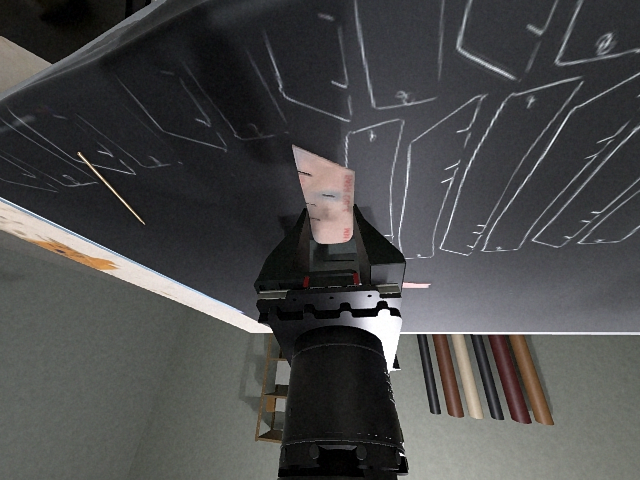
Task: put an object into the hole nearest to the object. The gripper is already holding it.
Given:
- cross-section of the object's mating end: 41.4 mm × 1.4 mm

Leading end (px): (334, 242)
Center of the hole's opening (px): (338, 260)
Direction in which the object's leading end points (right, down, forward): [0.18, 0.63, 0.76]
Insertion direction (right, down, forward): [0.18, 0.57, 0.81]

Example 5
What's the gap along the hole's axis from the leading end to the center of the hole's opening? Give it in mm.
Can't tell exactly at this size: roughly 54 to 83 mm. A closer look would help.
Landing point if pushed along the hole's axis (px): (340, 270)
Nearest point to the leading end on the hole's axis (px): (332, 232)

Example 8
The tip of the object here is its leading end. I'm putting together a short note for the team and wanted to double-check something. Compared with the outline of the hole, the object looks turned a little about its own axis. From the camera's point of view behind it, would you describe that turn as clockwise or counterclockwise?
Counterclockwise

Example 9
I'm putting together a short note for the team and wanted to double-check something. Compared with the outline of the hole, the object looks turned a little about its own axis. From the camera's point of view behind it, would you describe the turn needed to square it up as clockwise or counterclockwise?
Clockwise

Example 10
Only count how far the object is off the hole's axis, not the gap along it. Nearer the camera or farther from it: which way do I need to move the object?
Farther from it.

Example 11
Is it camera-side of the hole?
Yes.

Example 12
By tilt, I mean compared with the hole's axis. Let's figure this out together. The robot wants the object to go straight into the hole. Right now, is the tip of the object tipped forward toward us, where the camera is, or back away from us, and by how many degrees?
Forward toward us, 5 degrees.
